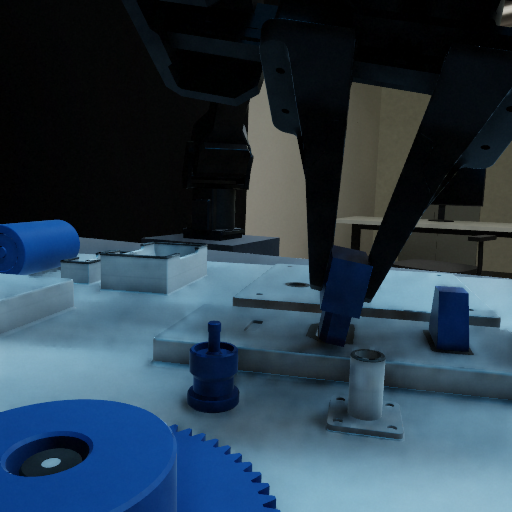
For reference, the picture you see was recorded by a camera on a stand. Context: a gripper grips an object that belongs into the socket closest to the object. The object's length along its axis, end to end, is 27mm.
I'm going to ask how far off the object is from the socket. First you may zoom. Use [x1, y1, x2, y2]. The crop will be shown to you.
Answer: [230, 210, 430, 410]
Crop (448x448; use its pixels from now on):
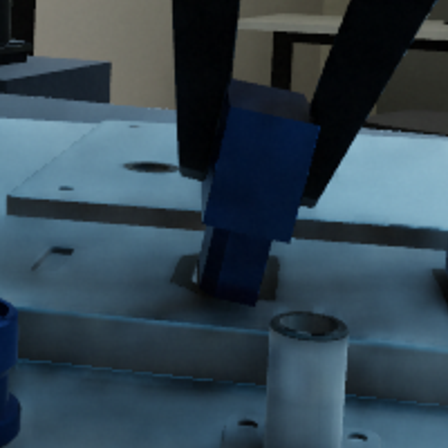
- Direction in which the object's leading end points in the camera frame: [-0.19, 0.96, 0.22]
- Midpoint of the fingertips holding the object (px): [255, 191]

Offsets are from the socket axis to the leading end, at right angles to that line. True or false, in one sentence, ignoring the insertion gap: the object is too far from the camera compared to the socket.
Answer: False, it is not too far from the camera.

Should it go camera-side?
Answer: No.
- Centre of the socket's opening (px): [226, 272]

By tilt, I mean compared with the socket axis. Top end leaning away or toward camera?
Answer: toward

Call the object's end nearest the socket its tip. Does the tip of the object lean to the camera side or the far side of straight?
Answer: It leans to the far side, by 4°.
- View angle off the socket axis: 74 degrees
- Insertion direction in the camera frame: [-0.03, 0.99, 0.13]
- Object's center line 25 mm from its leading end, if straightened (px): [234, 105]
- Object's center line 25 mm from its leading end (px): [266, 111]
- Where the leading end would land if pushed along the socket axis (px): [224, 292]
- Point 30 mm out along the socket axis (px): [236, 76]

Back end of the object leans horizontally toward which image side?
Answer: Right
